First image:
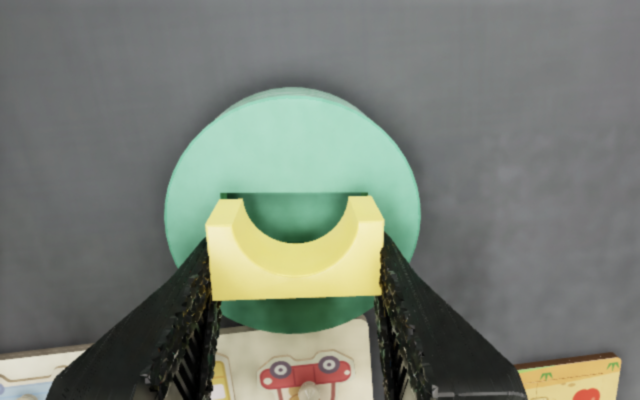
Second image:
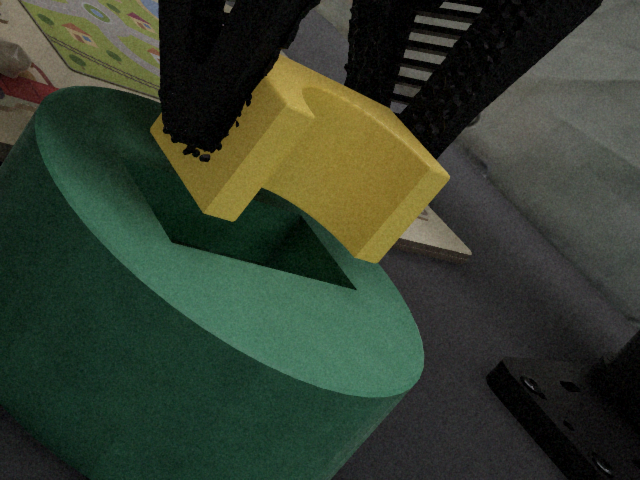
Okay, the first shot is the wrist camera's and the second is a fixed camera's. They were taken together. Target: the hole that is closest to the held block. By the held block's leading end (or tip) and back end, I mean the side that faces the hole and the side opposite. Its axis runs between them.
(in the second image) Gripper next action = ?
Shift the held block 1 mm left and 2 mm to the far side. Then guide it straight in.
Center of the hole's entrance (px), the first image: (294, 226)
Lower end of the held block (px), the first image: (296, 230)
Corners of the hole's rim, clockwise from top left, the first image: (220, 192), (368, 192), (364, 257), (223, 259)
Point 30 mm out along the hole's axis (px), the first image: (295, 258)
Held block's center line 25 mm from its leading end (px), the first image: (296, 257)
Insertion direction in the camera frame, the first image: [-0.06, -0.32, 0.95]
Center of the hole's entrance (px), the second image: (244, 227)
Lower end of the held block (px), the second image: (268, 202)
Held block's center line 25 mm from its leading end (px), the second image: (335, 118)
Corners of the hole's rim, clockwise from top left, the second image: (119, 156), (301, 215), (357, 290), (171, 242)
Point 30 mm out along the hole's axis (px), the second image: (320, 126)
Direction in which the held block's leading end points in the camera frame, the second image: [-0.60, 0.73, 0.32]
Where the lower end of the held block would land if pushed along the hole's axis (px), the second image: (246, 231)
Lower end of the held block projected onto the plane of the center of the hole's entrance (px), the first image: (296, 222)
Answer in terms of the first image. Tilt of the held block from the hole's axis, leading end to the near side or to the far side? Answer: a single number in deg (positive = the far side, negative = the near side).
1
